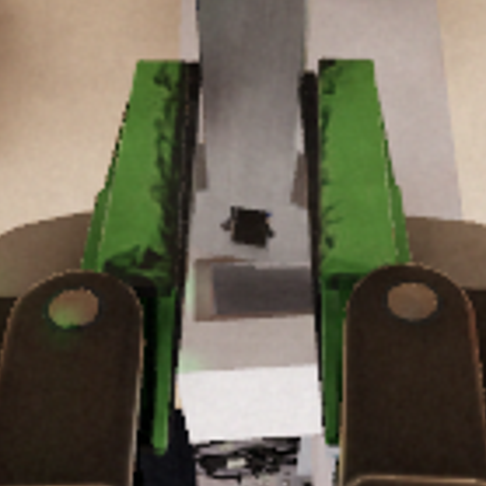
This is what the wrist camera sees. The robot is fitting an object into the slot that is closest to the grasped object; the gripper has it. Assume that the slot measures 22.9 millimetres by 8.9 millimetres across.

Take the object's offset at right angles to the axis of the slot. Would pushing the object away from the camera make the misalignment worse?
Yes
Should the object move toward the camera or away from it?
toward
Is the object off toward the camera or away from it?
away
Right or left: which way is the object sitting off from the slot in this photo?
left
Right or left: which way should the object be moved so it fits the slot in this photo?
right
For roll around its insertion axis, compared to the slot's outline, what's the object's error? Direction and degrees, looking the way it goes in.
Clockwise 12°
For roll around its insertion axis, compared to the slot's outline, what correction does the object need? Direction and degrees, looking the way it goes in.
Counterclockwise 12°
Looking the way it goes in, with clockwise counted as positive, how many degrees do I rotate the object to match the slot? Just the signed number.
-12
